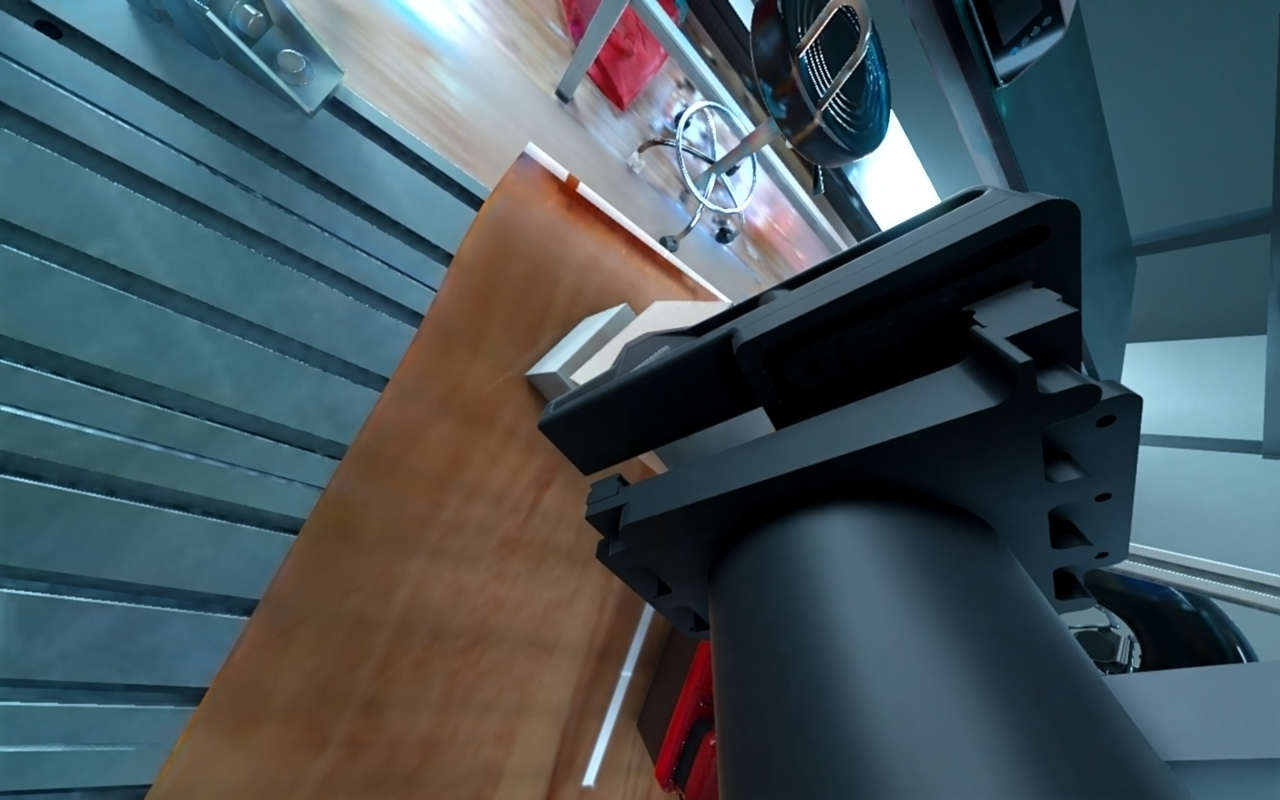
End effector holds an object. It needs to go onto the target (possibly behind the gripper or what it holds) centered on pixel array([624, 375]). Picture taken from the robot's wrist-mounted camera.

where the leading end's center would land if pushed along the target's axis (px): [624, 382]
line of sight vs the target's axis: 30 degrees
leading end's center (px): [645, 381]
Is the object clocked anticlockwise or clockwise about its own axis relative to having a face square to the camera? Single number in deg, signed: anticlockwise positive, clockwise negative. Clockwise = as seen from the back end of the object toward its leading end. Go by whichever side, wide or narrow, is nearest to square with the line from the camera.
-28
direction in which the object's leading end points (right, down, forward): [-0.44, -0.23, 0.87]
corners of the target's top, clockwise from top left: [553, 371], [626, 301], [682, 378], [623, 448]
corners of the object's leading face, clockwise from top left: [568, 377], [655, 300], [709, 384], [636, 456]
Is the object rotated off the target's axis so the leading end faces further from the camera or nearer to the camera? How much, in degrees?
further, 6 degrees
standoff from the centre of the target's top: 22.3 mm
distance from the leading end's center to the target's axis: 3.9 mm
